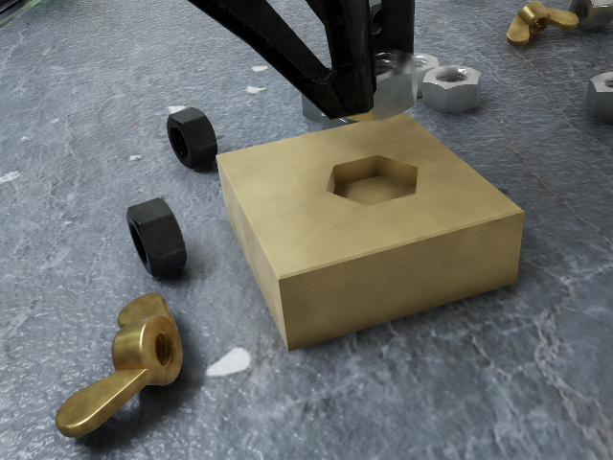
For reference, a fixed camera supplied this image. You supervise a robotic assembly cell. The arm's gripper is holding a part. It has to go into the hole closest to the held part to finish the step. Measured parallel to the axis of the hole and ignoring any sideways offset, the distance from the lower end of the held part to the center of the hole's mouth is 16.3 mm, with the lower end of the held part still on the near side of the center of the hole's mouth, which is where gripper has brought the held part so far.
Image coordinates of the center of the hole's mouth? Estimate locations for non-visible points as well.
[372, 178]

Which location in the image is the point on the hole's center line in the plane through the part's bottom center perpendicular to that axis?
[370, 129]

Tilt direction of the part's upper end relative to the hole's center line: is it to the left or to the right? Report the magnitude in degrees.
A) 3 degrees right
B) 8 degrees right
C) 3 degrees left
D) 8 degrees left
D

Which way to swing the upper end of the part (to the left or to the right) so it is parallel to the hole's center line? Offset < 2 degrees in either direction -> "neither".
right

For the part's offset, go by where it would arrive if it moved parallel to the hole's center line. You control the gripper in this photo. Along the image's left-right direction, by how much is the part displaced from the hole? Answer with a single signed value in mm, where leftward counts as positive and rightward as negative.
-3 mm

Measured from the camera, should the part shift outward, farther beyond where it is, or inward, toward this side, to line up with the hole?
Inward

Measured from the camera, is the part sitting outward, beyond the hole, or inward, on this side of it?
Outward

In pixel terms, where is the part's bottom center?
[378, 103]

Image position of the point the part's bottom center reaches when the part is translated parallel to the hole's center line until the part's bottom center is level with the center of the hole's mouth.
[380, 150]

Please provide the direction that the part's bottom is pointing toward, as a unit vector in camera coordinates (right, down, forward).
[0.22, 0.79, 0.57]

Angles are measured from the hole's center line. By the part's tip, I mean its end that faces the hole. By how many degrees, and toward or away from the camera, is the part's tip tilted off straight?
2 degrees, away from the camera.

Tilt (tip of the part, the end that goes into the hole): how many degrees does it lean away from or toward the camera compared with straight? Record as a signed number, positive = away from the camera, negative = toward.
2°

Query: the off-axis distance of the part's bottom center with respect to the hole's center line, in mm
18
